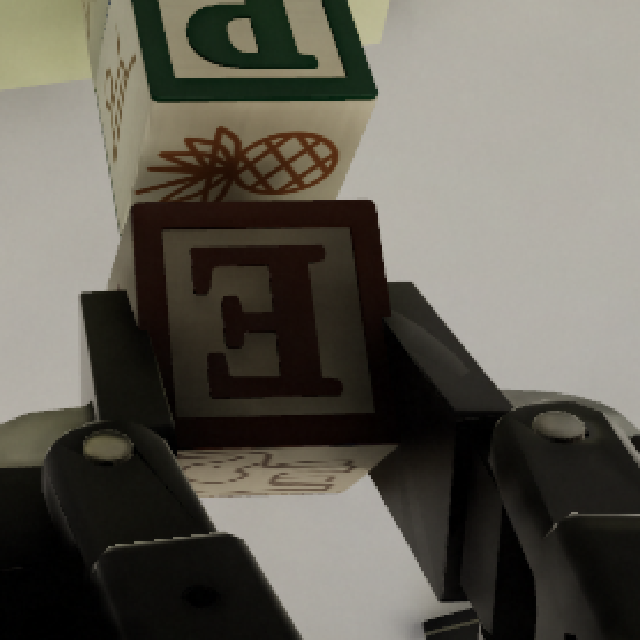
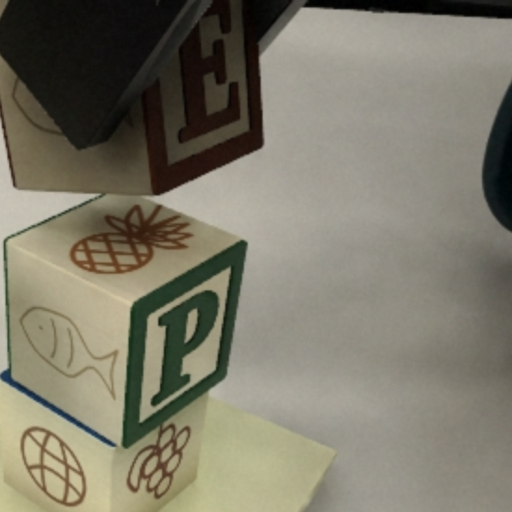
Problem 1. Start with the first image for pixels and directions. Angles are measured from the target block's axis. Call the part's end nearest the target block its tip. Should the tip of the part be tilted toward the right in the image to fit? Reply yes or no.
no

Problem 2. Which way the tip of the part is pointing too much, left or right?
It points too much to the right.

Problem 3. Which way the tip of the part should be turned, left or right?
It should be turned to the left.

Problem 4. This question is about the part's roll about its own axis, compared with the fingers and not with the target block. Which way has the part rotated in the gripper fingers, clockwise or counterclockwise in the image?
Clockwise

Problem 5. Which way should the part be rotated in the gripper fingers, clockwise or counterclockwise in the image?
Counterclockwise

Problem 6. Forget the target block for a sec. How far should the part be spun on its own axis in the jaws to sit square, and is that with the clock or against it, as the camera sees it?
2 degrees against the clock

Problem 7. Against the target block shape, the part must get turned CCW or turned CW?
CW

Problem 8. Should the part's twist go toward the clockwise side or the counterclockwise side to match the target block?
clockwise

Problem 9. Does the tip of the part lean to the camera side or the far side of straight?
It leans to the camera side, by 14°.

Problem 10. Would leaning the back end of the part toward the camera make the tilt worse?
No

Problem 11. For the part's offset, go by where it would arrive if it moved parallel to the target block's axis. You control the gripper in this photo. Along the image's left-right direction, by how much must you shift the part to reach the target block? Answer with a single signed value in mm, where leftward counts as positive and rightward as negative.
-3.7 mm

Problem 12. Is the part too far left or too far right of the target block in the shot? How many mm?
Left, 3.7 mm

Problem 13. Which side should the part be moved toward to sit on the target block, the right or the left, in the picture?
right
